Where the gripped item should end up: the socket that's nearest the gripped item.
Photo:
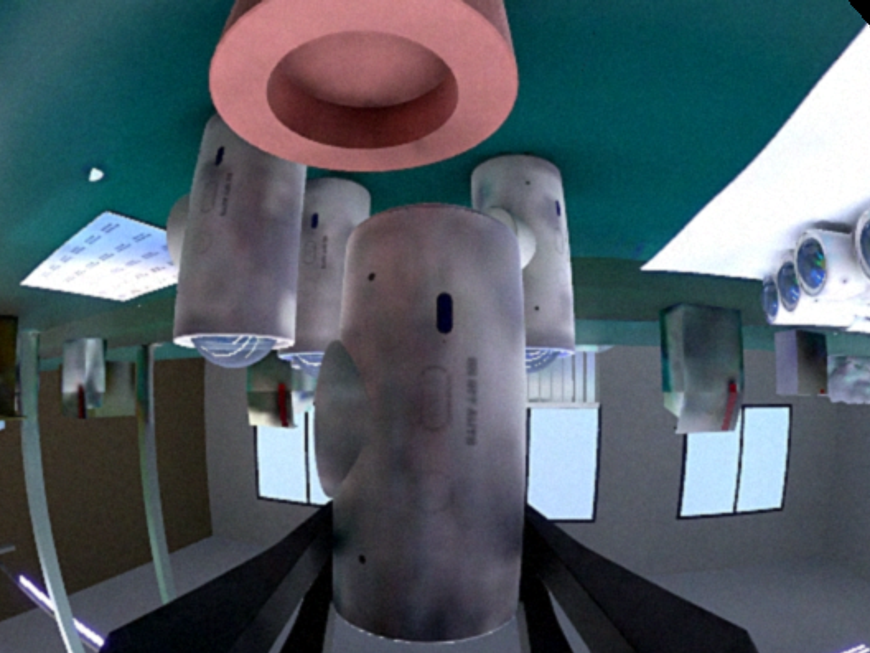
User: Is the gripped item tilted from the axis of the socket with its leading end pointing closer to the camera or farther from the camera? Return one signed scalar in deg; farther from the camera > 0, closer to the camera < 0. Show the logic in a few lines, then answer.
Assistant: If it were straight, the gripped item would be seen about 69° from end-on
It's seen about 63° from end-on
Its tail end leans 69 - 63 = 6° closer to the camera, so its leading end points farther from the camera
=> 6
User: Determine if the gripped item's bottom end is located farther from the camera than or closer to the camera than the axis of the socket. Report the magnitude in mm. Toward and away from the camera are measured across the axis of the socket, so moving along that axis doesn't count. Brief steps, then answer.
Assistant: Leading end at (433, 247), socket at (361, 99)
Gap along the axis ≈ 33.8 mm
Pushed straight in, it lands at (431, 148)
Its miss has a component of 48.7 px farther from the camera
Scale that way ≈ 2.06 px/mm
Offset = 48.7 / 2.06 = 23.6 mm
=> farther, 23.6 mm
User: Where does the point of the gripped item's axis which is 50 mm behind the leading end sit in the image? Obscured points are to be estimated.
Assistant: (430, 429)
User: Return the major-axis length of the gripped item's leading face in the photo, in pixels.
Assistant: 172 px
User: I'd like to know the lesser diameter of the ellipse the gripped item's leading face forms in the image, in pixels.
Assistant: 79 px
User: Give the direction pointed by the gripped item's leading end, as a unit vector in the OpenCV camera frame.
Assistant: [0.03, -0.99, 0.11]
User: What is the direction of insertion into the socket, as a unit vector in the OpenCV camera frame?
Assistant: [0.00, -1.00, -0.01]
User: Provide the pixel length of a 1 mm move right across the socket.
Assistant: 3.9
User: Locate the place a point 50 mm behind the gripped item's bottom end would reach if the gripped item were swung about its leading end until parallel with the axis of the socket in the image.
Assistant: (433, 429)
